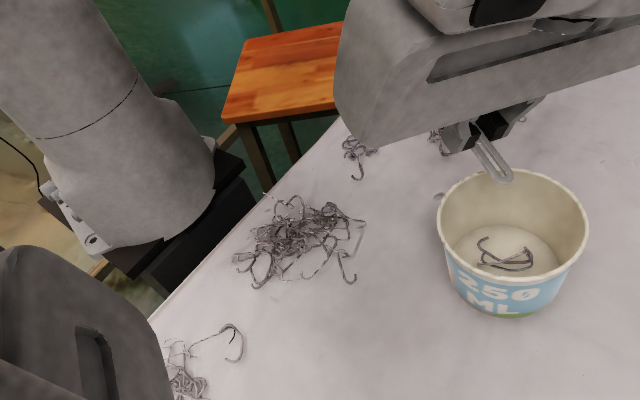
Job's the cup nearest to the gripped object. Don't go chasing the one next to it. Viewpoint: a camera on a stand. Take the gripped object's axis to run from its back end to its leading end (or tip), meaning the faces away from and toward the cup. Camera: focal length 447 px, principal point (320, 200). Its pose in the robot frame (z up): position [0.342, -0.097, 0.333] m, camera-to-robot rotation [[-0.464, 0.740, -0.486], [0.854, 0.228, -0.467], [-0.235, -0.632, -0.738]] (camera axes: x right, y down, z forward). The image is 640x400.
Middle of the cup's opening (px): (509, 218)
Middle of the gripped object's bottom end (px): (481, 149)
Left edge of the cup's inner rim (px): (440, 212)
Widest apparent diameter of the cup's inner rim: 144 px
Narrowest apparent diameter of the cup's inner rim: 106 px
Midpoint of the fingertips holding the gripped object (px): (471, 139)
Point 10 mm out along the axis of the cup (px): (510, 209)
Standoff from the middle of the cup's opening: 4.18 cm
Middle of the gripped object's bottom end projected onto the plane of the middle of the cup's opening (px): (479, 190)

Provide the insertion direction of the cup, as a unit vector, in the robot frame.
[0.00, 0.00, -1.00]

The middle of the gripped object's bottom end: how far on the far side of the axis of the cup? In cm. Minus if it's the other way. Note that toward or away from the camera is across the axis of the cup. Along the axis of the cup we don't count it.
+2.31

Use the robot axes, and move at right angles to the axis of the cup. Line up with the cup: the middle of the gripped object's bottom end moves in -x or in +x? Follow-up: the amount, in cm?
+x, 1.85 cm

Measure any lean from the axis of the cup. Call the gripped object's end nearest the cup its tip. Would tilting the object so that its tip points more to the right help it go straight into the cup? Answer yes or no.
yes

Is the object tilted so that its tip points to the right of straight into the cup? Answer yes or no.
no

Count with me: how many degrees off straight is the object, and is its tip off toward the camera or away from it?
5 degrees, away from the camera.

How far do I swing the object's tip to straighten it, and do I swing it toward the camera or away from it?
5°, toward the camera
